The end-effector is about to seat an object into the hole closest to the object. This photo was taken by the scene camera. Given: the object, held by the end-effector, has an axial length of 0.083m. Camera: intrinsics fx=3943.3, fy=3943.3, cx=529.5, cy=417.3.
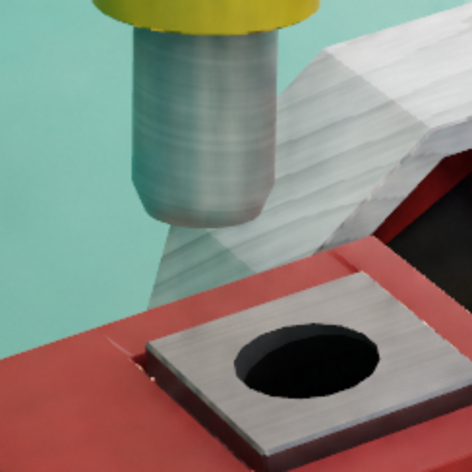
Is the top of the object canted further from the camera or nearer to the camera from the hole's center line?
further
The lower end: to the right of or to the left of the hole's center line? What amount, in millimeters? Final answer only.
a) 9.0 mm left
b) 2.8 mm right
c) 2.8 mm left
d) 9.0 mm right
a
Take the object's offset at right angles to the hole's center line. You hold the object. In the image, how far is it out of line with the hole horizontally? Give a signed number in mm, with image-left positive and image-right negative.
+9.0 mm
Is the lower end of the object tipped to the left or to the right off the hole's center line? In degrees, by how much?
left, 6°
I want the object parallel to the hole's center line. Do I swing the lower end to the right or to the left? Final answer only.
right
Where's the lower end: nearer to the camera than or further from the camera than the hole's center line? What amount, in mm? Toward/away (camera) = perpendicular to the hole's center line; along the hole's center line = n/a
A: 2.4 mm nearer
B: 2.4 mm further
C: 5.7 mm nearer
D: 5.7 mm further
A
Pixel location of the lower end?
(203, 208)
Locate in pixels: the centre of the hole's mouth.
(307, 360)
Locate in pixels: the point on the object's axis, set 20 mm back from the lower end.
(206, 12)
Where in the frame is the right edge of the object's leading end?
(268, 209)
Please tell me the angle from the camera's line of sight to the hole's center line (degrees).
59°
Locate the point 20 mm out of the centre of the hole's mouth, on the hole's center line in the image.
(293, 187)
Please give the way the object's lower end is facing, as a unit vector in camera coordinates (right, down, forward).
[-0.05, 0.92, 0.38]
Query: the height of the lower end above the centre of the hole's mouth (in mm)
19.8 mm
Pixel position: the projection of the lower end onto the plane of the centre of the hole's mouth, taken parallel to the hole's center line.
(219, 380)
